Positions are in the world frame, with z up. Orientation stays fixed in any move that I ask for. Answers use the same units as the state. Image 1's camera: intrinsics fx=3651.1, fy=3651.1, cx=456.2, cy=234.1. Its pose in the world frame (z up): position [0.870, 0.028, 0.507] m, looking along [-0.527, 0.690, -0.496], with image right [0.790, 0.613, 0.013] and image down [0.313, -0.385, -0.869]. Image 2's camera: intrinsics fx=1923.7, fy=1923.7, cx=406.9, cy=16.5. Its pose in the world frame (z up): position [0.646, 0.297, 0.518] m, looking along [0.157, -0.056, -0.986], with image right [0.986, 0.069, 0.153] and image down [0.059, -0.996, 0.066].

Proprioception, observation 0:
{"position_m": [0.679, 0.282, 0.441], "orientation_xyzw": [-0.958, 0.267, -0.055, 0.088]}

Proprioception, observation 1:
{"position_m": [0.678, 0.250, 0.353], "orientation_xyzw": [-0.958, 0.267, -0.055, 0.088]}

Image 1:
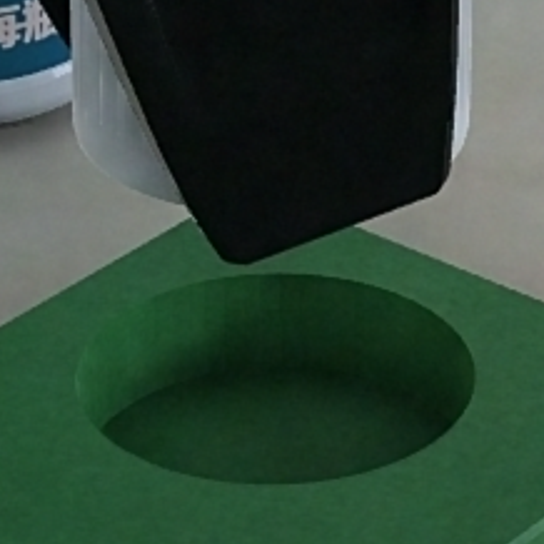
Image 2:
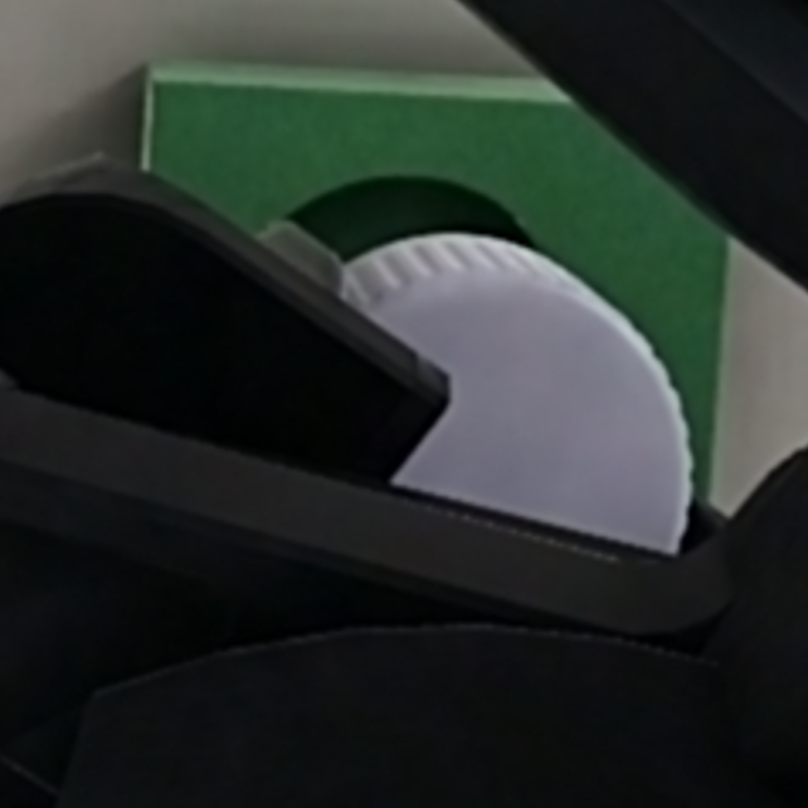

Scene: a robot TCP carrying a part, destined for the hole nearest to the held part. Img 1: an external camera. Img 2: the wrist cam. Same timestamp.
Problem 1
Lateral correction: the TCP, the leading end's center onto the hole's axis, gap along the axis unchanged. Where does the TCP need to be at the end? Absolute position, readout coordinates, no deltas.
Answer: [0.678, 0.250, 0.353]
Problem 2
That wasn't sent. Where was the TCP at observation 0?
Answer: [0.679, 0.282, 0.441]
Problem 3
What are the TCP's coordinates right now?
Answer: [0.678, 0.250, 0.353]
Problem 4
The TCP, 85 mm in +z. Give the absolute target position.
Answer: [0.678, 0.250, 0.438]
